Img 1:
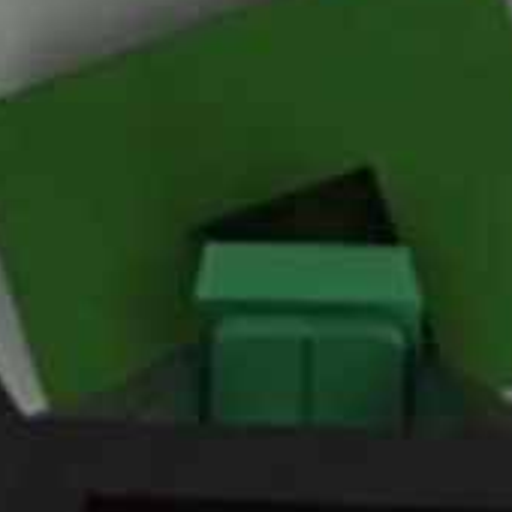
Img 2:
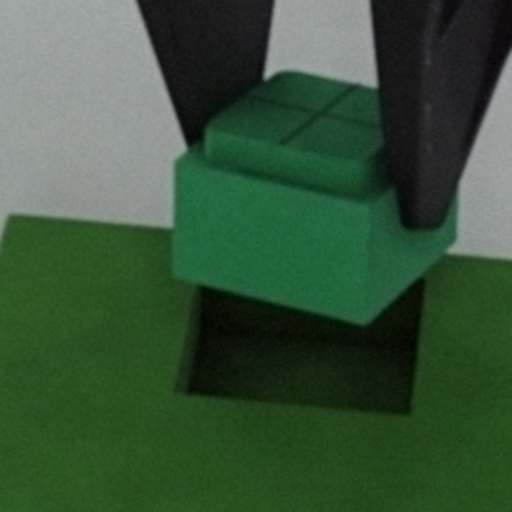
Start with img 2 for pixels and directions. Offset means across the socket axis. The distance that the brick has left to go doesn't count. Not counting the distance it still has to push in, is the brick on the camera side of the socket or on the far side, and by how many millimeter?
On the far side, 3 mm.

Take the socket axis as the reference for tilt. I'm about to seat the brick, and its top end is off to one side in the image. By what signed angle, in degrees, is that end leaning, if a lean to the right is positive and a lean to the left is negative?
-2°

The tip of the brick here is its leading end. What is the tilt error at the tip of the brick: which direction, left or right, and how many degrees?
Right, 2°

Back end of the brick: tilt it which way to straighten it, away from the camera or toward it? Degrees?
Toward the camera, 9°

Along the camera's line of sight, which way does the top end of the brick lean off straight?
Away from the camera

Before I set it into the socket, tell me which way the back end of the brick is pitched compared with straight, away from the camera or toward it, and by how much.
Away from the camera by 9°

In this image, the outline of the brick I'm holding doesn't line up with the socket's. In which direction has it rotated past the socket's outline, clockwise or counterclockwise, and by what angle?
Clockwise, 22°.

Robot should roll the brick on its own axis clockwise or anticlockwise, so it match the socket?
anticlockwise

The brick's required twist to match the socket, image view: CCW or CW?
CCW

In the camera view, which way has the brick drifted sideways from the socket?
To the right

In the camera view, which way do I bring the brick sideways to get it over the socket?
To the left

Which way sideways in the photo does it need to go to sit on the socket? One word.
left
